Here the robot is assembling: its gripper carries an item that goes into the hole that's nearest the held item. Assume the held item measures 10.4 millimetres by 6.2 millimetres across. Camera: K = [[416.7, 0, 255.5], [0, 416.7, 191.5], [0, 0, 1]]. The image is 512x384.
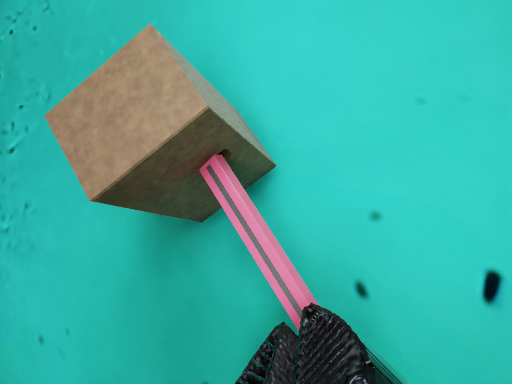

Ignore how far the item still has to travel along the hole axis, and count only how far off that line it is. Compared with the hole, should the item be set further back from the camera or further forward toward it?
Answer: Further back

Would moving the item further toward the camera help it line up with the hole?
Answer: No

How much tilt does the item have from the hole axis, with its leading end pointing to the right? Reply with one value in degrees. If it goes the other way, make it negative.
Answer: 1

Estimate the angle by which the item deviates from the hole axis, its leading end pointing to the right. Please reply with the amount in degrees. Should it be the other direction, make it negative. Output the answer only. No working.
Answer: 1

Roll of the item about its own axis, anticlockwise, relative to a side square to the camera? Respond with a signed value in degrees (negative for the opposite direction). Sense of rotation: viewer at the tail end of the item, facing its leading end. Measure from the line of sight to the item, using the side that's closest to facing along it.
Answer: 30

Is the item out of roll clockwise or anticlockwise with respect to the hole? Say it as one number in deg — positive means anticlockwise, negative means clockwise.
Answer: 17
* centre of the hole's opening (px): [216, 161]
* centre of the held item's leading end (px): [209, 162]
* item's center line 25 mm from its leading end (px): [240, 210]
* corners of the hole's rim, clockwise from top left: [198, 168], [225, 148], [233, 153], [208, 173]
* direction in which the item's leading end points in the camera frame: [-0.53, -0.80, 0.28]
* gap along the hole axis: 0.9 mm
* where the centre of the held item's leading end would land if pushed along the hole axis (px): [208, 160]
